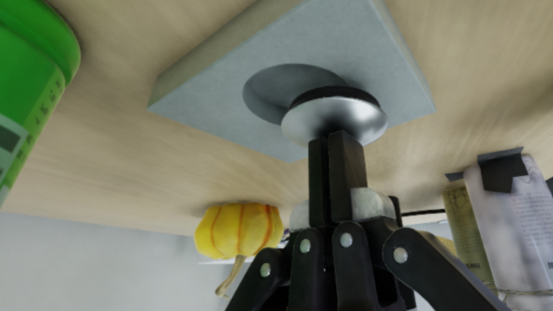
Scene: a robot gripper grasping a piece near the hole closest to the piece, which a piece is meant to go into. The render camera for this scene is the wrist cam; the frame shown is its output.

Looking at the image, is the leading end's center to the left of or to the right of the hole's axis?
right
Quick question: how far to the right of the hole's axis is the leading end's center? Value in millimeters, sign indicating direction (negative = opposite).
+17.3
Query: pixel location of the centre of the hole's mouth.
[300, 101]
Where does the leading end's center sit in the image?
[335, 115]
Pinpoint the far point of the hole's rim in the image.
[303, 127]
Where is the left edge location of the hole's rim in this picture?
[244, 102]
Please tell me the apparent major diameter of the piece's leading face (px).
93
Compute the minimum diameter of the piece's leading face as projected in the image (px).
52
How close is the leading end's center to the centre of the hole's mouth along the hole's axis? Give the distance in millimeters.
9.5 mm
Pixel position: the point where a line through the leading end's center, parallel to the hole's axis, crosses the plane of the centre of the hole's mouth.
[334, 99]
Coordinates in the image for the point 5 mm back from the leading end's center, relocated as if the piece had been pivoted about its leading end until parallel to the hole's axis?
[335, 123]
